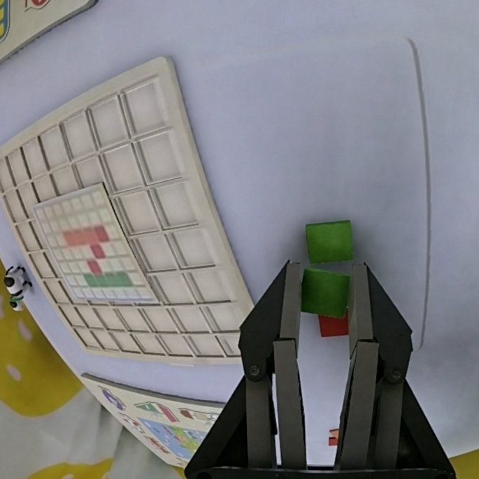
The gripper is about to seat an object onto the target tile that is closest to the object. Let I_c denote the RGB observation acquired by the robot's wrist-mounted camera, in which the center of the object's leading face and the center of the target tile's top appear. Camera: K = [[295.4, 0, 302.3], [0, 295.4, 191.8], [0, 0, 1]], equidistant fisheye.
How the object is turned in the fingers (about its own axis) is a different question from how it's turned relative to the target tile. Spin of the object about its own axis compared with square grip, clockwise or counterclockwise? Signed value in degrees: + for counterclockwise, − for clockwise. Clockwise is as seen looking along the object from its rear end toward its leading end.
-10
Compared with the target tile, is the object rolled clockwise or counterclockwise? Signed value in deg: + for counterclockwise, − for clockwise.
-17
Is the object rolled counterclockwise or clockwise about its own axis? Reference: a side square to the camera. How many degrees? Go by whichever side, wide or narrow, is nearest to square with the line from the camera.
13° clockwise
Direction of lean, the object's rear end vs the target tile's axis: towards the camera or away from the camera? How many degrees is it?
9° towards
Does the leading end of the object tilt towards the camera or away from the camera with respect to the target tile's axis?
Away
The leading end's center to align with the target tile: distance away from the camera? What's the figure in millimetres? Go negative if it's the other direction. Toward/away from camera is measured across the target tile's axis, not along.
-13.3
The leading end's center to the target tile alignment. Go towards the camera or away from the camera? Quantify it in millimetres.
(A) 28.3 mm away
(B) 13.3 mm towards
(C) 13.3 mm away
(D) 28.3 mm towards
B
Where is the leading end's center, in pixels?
(325, 292)
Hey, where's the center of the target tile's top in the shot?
(329, 244)
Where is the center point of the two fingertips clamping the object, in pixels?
(325, 281)
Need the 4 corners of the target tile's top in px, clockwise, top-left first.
(304, 226), (351, 221), (353, 260), (309, 264)
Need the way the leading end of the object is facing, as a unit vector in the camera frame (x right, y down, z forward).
[0.05, -0.20, 0.98]
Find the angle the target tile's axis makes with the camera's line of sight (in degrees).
30
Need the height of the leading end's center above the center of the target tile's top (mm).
26.9
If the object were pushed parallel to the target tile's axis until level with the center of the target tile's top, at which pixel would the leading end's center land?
(323, 263)
